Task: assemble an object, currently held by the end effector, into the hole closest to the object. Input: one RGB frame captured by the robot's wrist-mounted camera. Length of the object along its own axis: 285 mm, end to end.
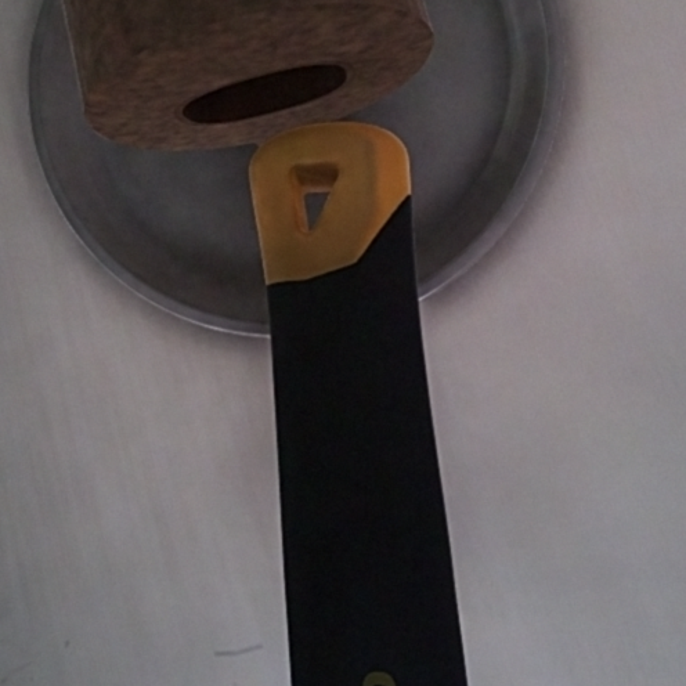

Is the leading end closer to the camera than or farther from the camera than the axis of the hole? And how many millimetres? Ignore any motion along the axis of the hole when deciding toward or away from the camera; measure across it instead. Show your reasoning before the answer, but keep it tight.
Leading end at [325, 134], hole at [265, 96]
Gap along the axis ≈ 13.8 mm
Pushed straight in, it lands at [311, 80]
Its miss has a component of 4.8 px closer to the camera
Scale that way ≈ 1.38 px/mm
Offset = 4.8 / 1.38 = 3.5 mm
Answer: Closer, 3.5 mm
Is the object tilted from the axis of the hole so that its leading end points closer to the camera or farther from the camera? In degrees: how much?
Farther, 8°
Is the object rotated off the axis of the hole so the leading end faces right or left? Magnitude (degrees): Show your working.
Leading end at [325, 134]
50 mm back along its center line: [343, 353]
If it were straight, that would be at [378, 346]
The difference has a component of 36.7 px left
At about 4.58 px/mm, that's 36.7 / 4.58 = 8.0 mm
Its back end leans asin(8.0 / 50) = 9° that way, so its leading end points right
Answer: Right, 9°
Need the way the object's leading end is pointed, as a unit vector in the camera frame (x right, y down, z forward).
[-0.07, -0.96, 0.26]
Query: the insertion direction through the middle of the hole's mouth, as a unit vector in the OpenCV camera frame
[-0.24, -0.96, 0.13]
